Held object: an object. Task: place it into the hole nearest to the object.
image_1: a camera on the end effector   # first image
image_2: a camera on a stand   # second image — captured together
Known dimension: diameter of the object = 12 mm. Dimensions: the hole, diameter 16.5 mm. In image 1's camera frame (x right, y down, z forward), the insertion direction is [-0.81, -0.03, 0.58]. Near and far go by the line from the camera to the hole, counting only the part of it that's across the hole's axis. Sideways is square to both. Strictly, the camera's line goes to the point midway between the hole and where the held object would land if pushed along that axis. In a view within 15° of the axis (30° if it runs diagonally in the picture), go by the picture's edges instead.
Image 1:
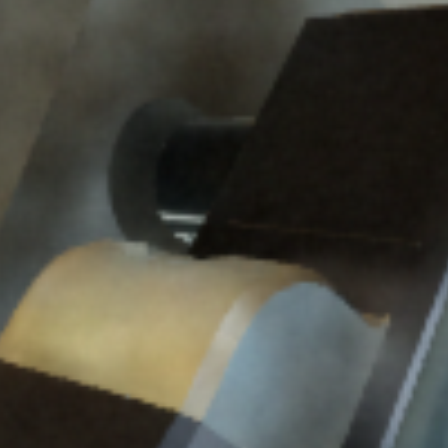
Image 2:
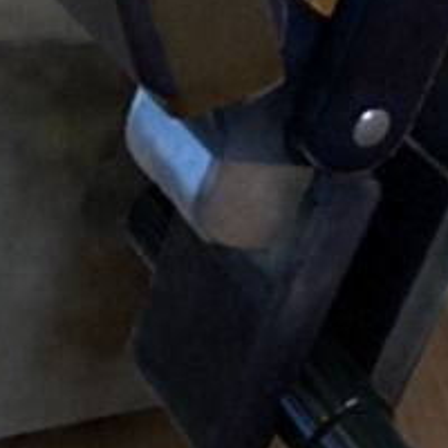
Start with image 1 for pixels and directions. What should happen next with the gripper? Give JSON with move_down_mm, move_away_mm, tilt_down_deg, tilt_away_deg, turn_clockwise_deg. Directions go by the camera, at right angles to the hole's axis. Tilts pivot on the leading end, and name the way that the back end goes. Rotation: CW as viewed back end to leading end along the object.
{"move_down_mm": -0.2, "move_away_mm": 1.5, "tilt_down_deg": 0, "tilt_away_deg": 1, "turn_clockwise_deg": 0}
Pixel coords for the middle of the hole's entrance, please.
(170, 178)
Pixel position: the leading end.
(197, 181)
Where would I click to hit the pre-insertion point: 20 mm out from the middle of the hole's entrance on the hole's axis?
(332, 185)
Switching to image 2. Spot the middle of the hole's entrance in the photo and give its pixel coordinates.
(140, 196)
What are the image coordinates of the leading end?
(167, 213)
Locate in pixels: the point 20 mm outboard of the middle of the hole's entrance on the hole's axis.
(211, 288)
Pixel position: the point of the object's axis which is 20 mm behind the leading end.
(243, 306)
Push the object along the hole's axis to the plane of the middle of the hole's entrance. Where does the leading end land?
(150, 191)
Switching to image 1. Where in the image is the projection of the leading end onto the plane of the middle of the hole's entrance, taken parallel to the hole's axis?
(159, 179)
